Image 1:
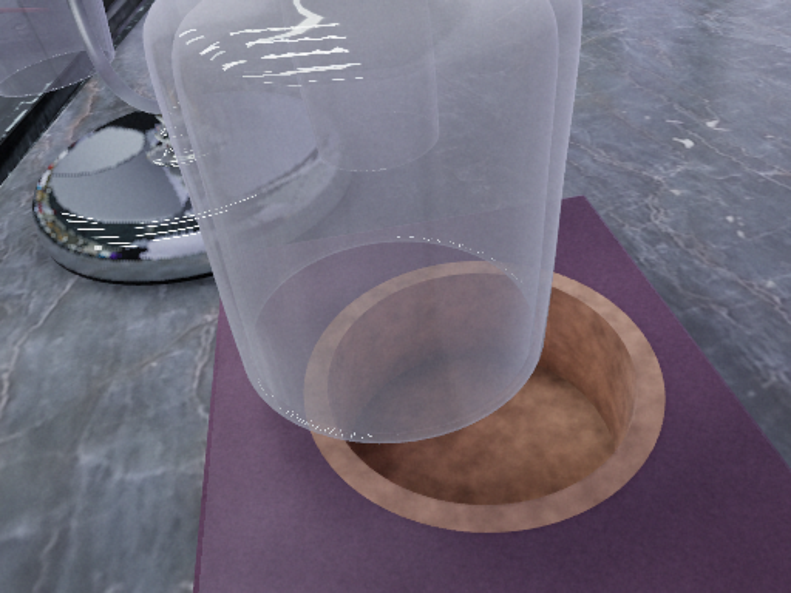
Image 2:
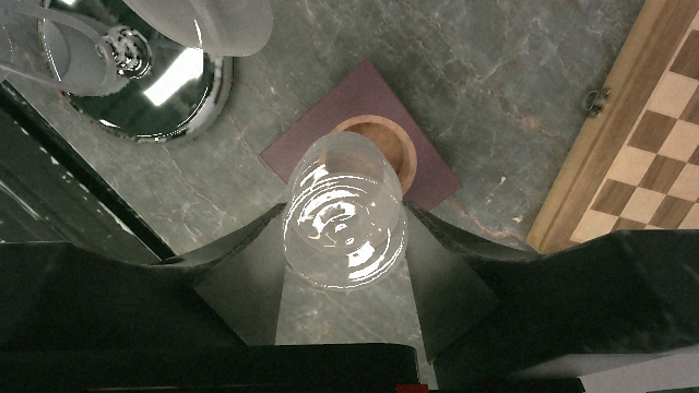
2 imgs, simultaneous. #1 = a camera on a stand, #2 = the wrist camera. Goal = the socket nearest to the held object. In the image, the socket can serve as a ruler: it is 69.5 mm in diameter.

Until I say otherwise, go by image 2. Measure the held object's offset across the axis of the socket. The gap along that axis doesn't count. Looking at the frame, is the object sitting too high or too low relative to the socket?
Too low

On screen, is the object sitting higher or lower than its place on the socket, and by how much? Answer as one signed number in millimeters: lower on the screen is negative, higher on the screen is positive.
-4.6 mm

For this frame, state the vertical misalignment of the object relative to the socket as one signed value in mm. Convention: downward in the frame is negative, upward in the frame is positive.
-4.6 mm

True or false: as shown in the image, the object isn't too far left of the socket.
False

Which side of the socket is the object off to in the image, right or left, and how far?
Left, 19.1 mm
